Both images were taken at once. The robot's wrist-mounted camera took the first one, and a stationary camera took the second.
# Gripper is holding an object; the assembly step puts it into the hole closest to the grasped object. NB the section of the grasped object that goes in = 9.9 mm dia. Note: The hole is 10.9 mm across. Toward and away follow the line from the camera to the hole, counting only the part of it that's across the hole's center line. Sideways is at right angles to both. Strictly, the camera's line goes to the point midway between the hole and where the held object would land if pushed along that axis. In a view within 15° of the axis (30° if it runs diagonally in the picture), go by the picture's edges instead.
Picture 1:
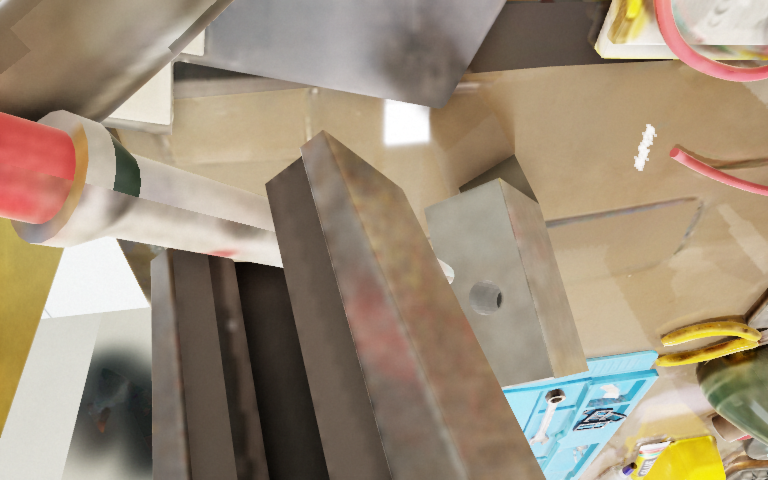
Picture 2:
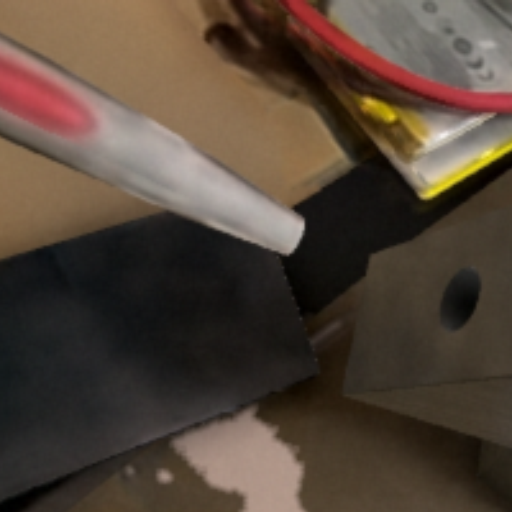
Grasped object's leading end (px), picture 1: (443, 275)
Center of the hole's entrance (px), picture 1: (485, 297)
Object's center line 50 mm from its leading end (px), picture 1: (344, 250)
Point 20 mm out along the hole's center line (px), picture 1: (457, 293)
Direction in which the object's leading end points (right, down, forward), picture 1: [0.48, 0.15, 0.86]
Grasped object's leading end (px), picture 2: (294, 236)
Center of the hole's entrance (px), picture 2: (459, 299)
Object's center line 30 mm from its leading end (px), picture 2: (84, 128)
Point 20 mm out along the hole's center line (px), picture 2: (352, 254)
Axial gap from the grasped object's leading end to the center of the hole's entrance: 27.6 mm
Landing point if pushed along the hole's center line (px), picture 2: (445, 299)
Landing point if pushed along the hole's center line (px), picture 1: (483, 283)
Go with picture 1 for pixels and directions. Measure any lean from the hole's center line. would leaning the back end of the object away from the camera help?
yes
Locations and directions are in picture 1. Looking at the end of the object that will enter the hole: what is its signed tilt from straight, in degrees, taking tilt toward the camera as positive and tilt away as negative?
-4.4°
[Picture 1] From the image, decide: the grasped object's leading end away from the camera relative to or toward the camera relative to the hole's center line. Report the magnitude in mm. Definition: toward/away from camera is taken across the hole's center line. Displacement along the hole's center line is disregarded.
Away, 1.3 mm
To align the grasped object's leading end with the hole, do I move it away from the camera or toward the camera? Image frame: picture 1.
Toward
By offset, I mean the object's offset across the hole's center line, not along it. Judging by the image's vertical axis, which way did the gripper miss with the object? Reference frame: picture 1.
Up
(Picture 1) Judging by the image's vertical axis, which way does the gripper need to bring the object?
Down
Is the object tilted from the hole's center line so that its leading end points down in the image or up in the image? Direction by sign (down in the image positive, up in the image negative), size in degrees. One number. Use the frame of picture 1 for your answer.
+0.8
